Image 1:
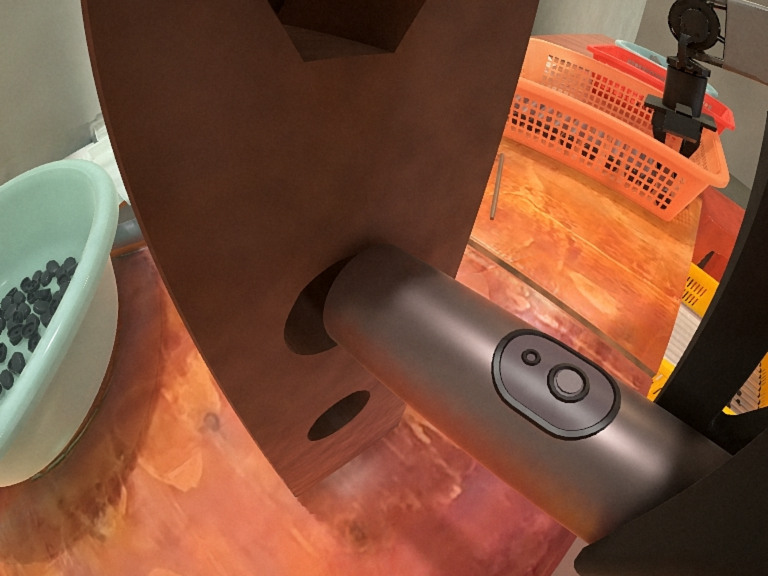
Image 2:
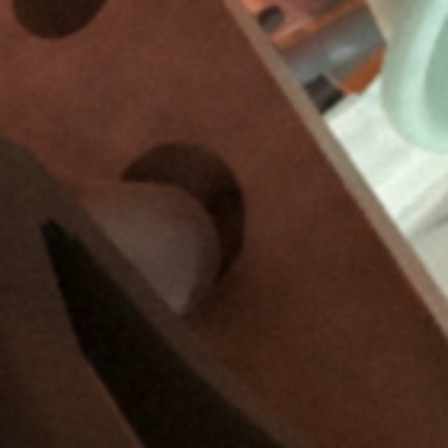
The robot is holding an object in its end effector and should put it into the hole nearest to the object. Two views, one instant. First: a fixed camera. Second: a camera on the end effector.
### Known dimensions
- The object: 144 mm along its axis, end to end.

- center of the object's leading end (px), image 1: [369, 295]
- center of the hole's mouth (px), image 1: [340, 307]
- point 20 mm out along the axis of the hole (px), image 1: [403, 375]
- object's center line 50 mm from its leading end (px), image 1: [593, 453]
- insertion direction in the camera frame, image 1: [-0.64, -0.62, 0.46]
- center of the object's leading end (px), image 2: [159, 249]
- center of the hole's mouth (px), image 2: [174, 216]
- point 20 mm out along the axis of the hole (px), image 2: [125, 193]
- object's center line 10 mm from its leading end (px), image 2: [137, 251]
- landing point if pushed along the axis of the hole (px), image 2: [169, 252]
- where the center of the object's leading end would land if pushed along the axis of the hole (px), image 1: [356, 283]
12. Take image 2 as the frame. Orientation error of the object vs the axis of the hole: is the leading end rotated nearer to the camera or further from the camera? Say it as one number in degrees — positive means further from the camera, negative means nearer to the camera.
7
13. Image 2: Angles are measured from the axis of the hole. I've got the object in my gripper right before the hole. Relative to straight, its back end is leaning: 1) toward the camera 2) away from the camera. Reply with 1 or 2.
1
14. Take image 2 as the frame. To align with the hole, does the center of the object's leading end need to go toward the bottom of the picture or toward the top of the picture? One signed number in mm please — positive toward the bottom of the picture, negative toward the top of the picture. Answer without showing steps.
-6.4
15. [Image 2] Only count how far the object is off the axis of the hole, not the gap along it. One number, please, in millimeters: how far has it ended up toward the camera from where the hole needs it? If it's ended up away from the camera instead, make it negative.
+1.4 mm
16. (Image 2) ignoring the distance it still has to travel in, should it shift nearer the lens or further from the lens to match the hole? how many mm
further from the lens, 1.4 mm
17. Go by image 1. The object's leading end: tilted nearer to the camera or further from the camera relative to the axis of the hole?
further
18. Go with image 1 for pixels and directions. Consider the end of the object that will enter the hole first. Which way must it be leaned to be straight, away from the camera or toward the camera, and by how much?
Toward the camera, 9°
